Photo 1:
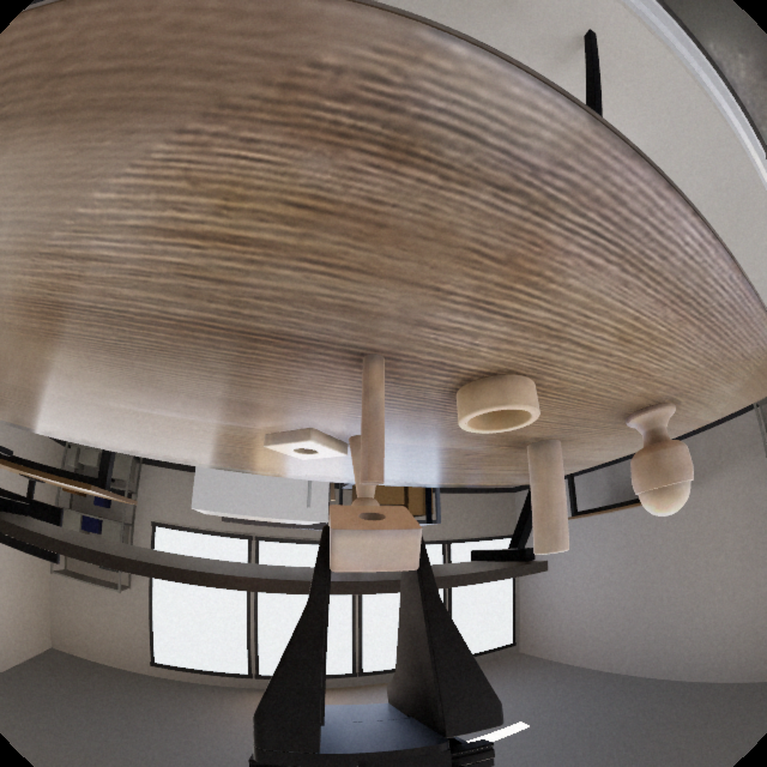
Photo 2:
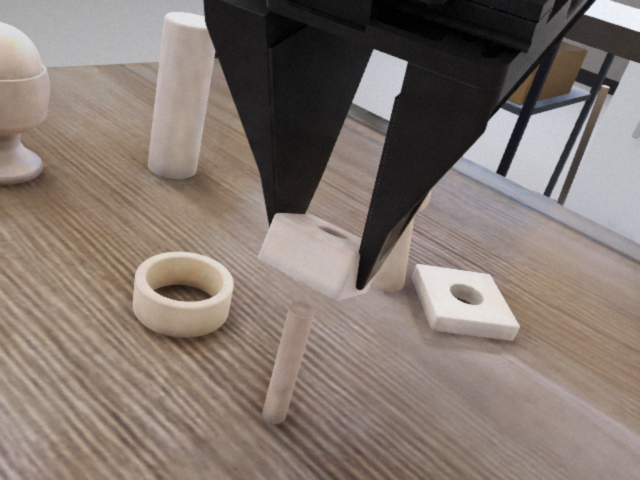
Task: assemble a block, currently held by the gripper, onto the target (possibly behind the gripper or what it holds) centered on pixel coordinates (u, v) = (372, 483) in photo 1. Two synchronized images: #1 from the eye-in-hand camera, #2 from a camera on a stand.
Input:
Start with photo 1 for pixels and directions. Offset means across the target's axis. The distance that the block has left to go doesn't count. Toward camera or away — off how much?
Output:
3 mm away from the camera.

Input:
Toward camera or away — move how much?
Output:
3 mm toward the camera.

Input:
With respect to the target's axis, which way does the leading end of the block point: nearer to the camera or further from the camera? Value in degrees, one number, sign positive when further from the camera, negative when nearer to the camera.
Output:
-21

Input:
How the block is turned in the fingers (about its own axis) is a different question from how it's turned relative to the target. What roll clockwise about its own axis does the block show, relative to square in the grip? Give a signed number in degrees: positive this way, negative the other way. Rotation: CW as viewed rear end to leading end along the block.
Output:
0

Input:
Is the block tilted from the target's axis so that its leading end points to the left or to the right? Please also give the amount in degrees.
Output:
2° right

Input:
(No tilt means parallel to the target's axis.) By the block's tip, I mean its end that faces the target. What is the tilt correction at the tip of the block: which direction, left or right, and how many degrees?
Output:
Left, 2°
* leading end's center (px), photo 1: (372, 516)
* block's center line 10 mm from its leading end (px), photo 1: (371, 542)
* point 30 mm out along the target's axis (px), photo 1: (371, 568)
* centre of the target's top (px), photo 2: (302, 308)
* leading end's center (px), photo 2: (313, 276)
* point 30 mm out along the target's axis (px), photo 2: (322, 231)
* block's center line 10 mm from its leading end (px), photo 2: (325, 247)
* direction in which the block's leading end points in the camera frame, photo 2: [-0.38, 0.91, 0.18]
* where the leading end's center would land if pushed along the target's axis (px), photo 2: (306, 303)
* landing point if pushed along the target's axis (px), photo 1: (372, 485)
